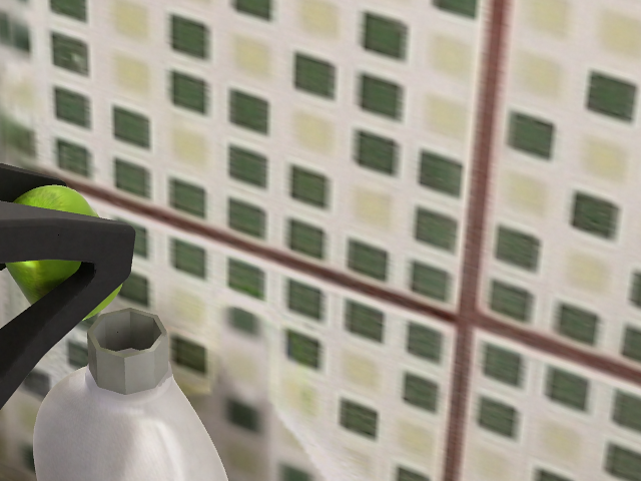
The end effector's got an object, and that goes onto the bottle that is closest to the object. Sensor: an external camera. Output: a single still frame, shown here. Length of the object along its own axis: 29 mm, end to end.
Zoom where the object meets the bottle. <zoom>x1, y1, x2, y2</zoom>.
<zoom>0, 130, 300, 430</zoom>
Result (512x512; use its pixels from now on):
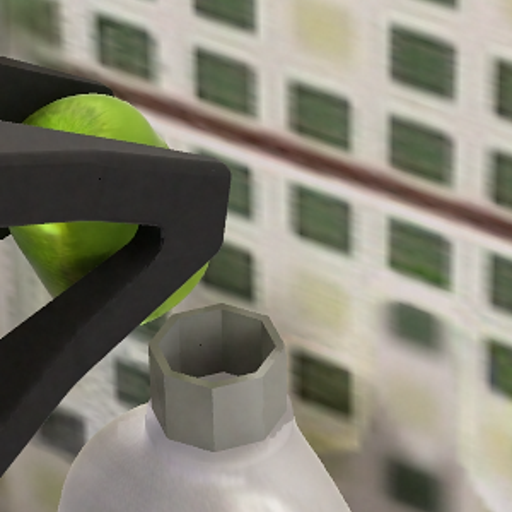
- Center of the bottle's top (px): (217, 344)
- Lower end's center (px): (133, 261)
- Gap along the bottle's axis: 19.8 mm
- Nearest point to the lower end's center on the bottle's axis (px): (214, 242)
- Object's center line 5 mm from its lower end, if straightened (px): (132, 235)
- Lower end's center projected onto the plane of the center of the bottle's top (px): (138, 364)
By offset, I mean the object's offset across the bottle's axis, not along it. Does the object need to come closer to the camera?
No.
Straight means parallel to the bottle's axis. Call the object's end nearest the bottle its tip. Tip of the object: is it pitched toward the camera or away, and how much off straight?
Away, 12°
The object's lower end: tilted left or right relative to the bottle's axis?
Right
